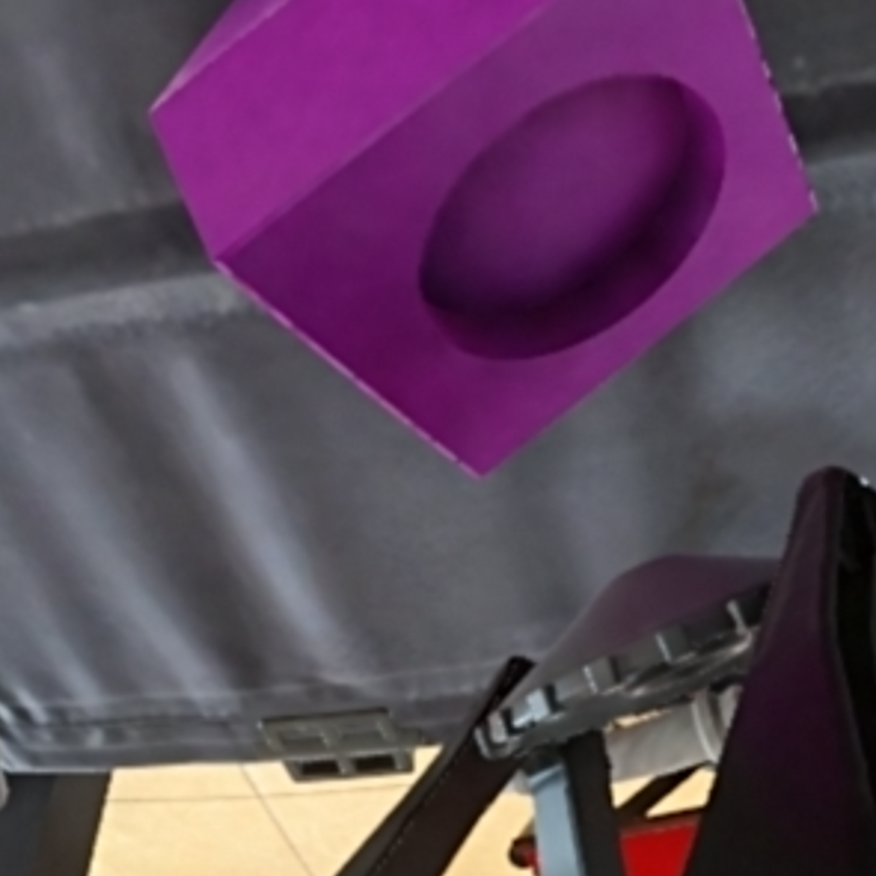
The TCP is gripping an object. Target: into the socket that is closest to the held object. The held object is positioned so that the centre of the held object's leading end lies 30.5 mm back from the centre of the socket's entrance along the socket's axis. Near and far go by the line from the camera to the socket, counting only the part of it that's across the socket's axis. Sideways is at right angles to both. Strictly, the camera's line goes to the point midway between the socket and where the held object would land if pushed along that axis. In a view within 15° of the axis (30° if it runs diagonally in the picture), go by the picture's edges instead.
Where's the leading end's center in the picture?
[643, 572]

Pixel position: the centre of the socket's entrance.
[581, 227]

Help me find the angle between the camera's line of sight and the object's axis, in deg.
79°

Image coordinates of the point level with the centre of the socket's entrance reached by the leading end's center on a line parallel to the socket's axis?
[525, 408]

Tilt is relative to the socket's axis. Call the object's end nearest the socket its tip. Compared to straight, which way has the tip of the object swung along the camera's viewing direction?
Toward the camera

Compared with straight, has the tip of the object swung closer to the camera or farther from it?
closer

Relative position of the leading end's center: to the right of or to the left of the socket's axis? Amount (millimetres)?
Left, 20 mm

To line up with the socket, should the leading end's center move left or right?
Right

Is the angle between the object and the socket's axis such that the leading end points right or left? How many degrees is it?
Right, 13°

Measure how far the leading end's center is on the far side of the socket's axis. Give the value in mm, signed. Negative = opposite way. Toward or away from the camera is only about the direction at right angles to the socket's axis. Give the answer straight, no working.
25

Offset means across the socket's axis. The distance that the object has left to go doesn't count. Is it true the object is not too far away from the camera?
No
